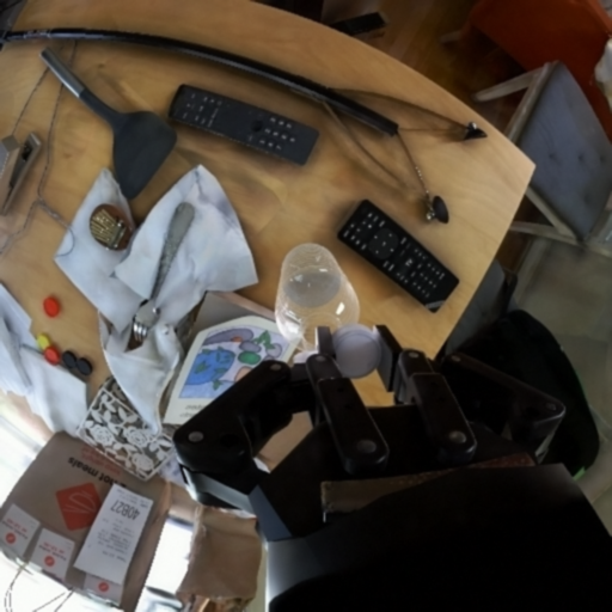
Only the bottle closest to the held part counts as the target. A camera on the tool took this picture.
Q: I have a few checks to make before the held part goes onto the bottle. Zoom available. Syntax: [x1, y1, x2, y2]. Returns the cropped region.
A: [250, 270, 420, 440]
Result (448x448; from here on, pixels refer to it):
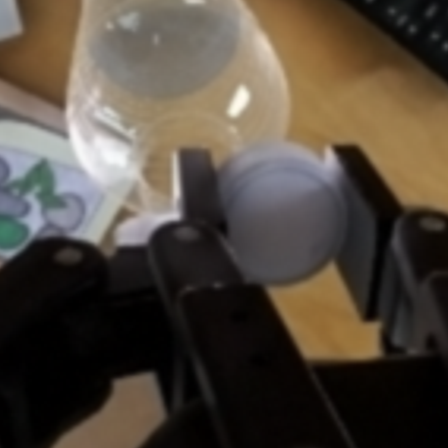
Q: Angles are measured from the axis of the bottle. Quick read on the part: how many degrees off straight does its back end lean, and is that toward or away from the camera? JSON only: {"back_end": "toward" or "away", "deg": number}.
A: {"back_end": "toward", "deg": 8}
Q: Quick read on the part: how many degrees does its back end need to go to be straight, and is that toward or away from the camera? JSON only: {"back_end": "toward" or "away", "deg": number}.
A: {"back_end": "away", "deg": 8}
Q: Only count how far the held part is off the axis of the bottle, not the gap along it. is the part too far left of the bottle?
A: no
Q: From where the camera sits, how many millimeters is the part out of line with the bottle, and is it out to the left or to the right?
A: 15.1 mm, to the right
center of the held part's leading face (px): x=270, y=206
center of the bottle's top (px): x=187, y=166
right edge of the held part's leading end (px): x=335, y=187
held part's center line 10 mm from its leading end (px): x=279, y=223
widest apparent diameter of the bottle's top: 117 px
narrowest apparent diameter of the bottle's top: 106 px
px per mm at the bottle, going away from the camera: 3.8
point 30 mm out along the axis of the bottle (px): x=199, y=227
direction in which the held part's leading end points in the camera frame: [-0.03, -0.20, 0.98]
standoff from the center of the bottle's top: 27.7 mm
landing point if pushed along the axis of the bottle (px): x=250, y=152
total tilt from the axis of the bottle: 8°
